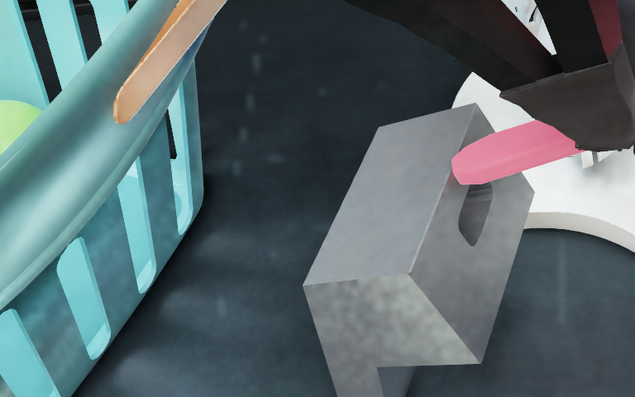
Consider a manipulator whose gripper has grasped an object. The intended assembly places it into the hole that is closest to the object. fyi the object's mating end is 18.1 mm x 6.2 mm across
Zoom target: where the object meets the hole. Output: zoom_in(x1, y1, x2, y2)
zoom_in(380, 30, 620, 270)
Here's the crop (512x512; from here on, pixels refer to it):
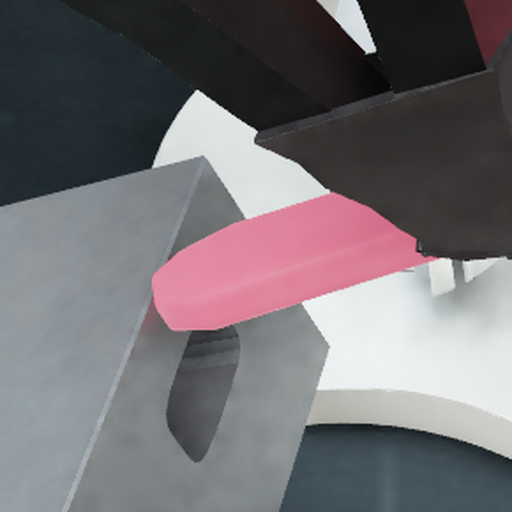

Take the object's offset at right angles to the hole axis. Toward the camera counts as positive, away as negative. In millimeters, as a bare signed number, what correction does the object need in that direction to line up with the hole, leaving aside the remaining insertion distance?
-7.8

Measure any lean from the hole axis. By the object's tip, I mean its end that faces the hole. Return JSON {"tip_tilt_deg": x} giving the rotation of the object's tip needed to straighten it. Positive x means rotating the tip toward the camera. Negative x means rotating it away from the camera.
{"tip_tilt_deg": 3}

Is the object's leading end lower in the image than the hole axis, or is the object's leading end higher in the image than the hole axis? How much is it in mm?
Higher, 12.0 mm

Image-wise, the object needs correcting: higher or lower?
Lower

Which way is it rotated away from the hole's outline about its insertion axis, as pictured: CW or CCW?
CW

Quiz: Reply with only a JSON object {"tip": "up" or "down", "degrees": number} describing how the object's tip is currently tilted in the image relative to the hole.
{"tip": "down", "degrees": 3}

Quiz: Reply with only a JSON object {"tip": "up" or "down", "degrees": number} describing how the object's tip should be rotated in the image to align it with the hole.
{"tip": "up", "degrees": 3}

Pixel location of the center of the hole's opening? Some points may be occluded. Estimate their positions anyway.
(204, 379)

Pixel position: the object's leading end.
(166, 291)

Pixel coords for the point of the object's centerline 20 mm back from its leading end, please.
(301, 254)

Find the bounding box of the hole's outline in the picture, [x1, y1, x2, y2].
[166, 299, 240, 461]

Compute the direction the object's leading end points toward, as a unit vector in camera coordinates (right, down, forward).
[-0.70, 0.19, 0.69]

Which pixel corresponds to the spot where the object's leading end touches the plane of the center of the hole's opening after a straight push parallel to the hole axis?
(155, 293)
